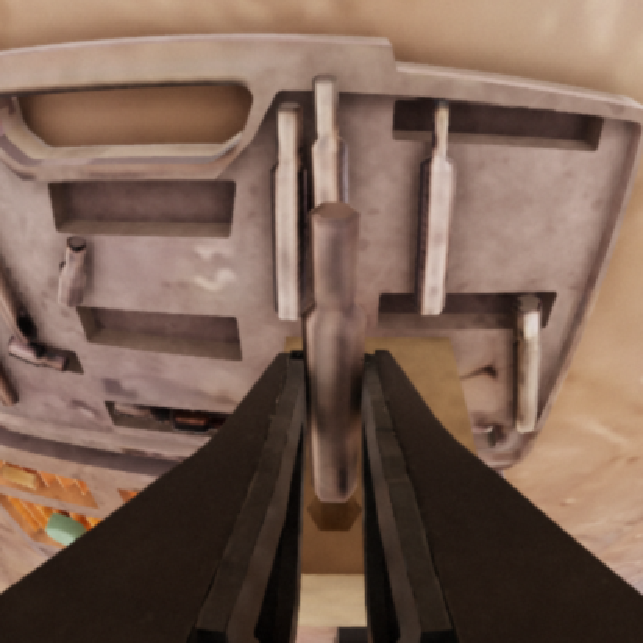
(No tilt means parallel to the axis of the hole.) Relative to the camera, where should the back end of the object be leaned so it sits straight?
Toward the camera

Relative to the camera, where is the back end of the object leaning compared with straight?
Away from the camera

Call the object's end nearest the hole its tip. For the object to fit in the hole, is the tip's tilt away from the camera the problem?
No

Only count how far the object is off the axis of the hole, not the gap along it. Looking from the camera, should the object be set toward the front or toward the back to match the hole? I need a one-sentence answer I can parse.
It should be set toward the back.
